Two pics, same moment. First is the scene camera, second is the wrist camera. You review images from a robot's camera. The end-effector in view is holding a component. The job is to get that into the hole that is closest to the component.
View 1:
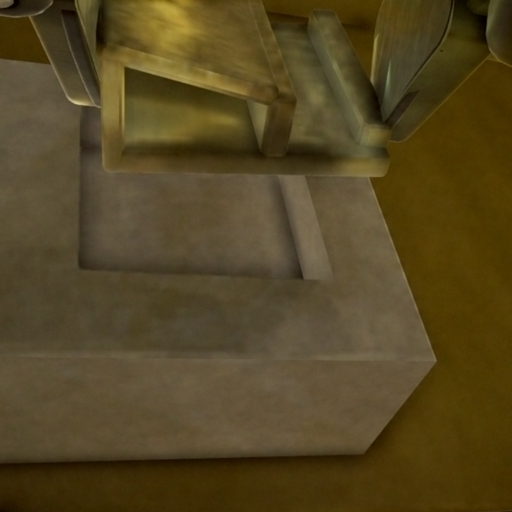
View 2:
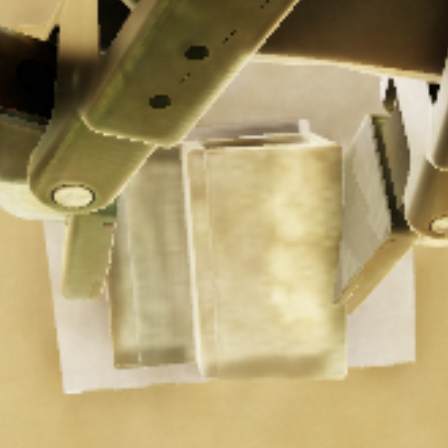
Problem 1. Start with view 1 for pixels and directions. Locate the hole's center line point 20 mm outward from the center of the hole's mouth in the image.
[220, 92]
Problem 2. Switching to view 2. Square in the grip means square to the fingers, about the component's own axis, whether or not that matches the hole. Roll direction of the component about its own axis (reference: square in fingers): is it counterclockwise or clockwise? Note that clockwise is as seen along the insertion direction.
counterclockwise
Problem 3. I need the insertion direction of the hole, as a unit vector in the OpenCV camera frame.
[0.09, -0.29, 0.95]
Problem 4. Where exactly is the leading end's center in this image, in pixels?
[211, 250]
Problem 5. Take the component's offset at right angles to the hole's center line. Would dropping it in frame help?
No
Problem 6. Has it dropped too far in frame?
Yes
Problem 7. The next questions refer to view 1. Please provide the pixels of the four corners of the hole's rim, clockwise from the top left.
[80, 98], [289, 121], [334, 280], [77, 269]
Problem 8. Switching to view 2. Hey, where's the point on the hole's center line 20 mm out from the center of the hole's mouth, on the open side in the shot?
[223, 247]
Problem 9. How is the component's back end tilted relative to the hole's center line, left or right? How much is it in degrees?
right, 5 deg
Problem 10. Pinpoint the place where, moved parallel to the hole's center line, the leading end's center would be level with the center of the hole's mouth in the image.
[205, 234]
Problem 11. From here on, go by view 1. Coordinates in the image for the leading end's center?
[231, 98]
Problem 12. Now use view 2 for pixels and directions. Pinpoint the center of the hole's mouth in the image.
[215, 231]
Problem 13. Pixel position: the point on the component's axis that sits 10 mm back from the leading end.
[220, 263]
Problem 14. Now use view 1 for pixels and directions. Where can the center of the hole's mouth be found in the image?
[199, 184]
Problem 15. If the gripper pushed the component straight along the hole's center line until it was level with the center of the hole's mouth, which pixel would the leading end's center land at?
[210, 182]
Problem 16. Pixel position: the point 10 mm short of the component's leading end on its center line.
[238, 41]
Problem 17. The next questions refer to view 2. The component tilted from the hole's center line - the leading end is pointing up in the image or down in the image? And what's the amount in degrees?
up, 4 deg
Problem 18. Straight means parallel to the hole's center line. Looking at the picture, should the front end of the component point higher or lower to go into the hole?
lower
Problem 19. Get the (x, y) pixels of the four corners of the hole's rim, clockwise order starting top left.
[102, 136], [308, 118], [321, 323], [124, 340]
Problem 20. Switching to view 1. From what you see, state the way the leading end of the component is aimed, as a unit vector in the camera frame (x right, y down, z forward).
[-0.12, 0.68, 0.72]
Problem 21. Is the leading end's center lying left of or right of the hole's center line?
right
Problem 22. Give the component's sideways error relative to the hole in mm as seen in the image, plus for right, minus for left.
+2 mm
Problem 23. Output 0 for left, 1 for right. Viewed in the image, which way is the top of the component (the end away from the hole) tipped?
0
